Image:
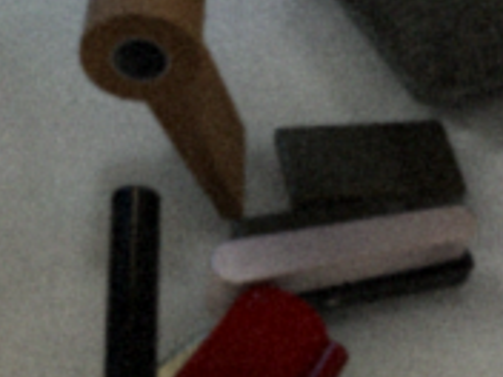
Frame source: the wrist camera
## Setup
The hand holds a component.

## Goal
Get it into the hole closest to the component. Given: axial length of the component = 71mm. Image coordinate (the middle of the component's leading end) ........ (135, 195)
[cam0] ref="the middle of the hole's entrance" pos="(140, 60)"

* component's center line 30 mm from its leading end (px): (130, 360)
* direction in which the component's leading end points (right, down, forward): [0.01, -0.90, 0.44]
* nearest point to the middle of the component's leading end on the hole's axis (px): (127, 172)
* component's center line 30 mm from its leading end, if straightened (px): (120, 346)
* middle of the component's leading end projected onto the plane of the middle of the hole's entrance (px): (147, 83)
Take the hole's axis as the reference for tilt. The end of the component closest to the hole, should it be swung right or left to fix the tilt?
It should be swung right.
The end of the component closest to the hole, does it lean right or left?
It leans left.
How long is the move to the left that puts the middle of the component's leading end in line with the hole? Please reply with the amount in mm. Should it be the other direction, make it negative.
1.9
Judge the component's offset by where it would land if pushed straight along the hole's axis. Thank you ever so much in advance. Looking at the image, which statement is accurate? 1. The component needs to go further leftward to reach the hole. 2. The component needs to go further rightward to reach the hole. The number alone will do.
1
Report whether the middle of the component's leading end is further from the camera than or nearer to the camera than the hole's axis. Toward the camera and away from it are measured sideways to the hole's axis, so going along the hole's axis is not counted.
further
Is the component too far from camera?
Yes
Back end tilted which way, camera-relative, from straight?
Away from the camera.
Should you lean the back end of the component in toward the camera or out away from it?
toward
